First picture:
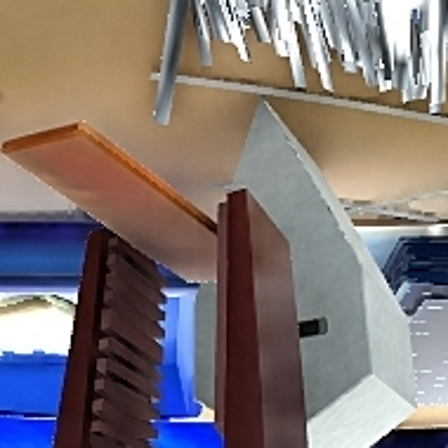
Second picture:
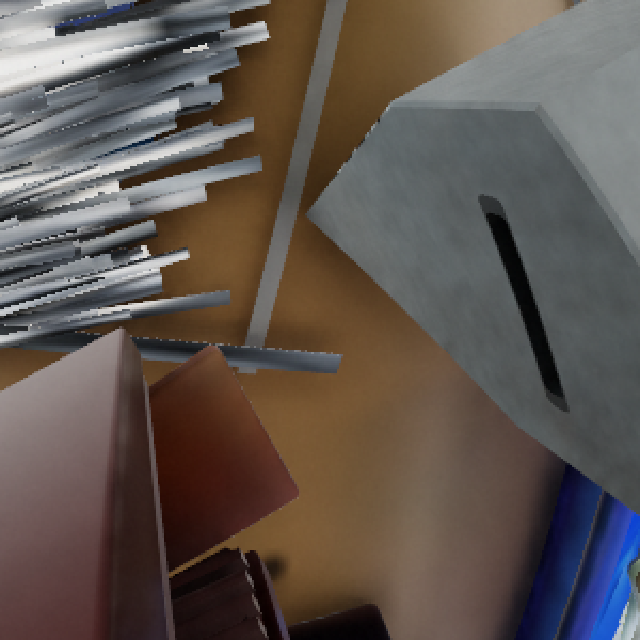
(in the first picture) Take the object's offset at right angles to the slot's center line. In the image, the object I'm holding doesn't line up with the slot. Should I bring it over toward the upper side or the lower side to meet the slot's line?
lower
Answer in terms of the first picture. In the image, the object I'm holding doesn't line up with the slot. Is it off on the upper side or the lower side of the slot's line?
upper
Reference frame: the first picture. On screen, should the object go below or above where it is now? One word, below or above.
below
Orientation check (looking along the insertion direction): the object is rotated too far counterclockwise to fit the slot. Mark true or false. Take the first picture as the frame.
False
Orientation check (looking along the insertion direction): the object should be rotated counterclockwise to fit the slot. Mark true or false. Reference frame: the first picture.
True
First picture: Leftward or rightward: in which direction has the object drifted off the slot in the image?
Rightward
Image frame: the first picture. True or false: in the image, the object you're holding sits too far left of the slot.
False
